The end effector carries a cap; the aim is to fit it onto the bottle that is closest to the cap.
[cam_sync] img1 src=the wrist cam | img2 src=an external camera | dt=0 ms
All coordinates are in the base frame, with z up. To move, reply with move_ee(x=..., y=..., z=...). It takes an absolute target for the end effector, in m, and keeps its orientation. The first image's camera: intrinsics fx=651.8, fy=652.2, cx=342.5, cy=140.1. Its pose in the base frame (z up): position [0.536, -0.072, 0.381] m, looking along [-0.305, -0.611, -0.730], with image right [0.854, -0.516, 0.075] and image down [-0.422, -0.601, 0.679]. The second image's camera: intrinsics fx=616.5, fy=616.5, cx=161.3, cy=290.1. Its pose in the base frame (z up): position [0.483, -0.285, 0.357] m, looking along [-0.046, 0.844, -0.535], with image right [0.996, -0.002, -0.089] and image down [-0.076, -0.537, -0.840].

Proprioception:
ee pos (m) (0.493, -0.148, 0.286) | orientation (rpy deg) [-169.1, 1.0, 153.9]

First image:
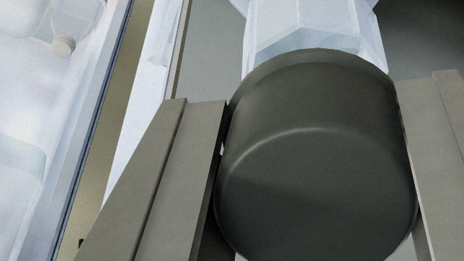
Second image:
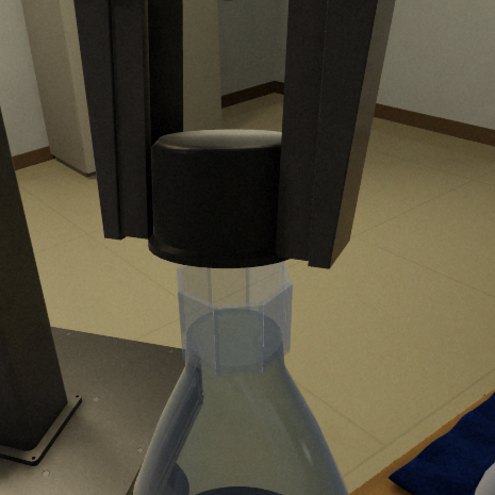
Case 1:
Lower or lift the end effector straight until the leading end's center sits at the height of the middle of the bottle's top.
move_ee(x=0.493, y=-0.148, z=0.275)
